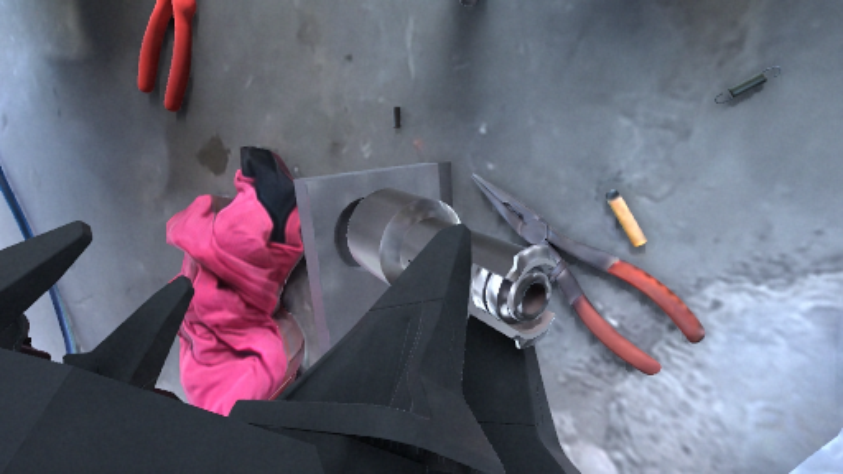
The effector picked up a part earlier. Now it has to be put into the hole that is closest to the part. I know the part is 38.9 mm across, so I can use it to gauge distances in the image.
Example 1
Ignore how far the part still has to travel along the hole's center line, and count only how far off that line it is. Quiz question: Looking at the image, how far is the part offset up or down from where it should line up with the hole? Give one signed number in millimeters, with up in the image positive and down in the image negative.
+3.8 mm
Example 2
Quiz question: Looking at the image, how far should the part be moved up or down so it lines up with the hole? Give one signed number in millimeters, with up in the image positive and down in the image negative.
-3.8 mm
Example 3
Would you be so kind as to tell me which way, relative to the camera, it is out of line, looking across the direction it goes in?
Toward the camera
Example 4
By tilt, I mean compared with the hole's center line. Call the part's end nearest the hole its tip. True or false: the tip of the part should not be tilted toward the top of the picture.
True
